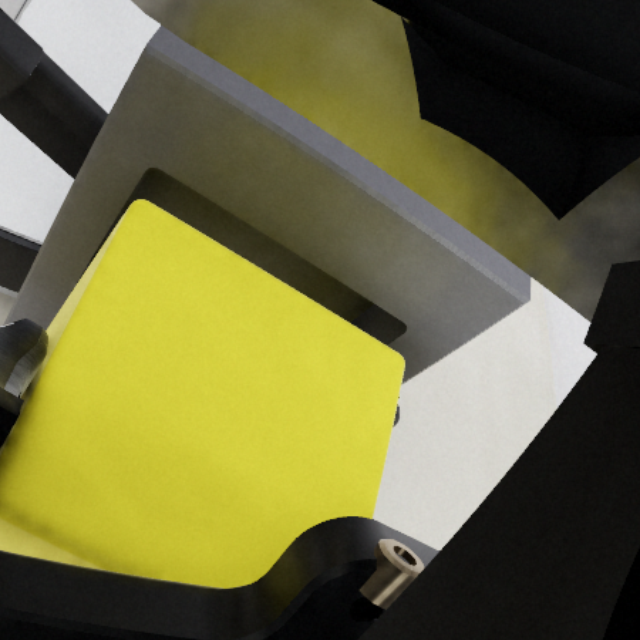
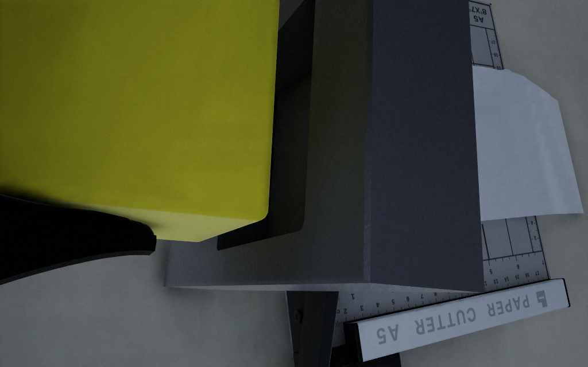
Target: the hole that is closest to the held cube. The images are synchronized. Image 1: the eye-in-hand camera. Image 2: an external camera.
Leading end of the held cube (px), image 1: (209, 341)
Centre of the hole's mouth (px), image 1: (215, 321)
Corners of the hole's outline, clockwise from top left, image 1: (150, 163), (411, 327), (261, 431), (57, 315)
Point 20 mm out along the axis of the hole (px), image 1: (186, 392)
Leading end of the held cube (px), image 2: (236, 126)
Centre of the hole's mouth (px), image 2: (258, 137)
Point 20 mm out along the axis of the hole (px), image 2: (191, 122)
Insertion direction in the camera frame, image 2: [0.89, 0.17, 0.43]
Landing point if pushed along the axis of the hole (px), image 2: (263, 132)
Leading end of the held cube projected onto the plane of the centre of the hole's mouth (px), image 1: (221, 313)
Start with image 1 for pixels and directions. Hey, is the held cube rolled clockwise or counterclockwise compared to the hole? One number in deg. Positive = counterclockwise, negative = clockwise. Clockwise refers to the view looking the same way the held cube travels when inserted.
-1
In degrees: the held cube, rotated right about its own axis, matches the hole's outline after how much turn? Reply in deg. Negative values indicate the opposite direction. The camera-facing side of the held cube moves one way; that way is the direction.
-1
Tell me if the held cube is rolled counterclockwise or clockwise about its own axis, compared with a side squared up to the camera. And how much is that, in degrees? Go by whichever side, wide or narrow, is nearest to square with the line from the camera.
Clockwise, 16 degrees
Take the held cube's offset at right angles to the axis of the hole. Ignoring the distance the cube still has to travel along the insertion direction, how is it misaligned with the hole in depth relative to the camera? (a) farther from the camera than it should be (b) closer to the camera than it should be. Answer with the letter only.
b
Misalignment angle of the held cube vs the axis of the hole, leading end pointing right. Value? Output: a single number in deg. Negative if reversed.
-1
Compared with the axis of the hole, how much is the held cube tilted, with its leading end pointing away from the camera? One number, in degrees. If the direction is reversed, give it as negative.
-3
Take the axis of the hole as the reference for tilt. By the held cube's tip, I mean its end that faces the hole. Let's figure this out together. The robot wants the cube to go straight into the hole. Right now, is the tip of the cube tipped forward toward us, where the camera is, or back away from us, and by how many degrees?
Forward toward us, 3 degrees.
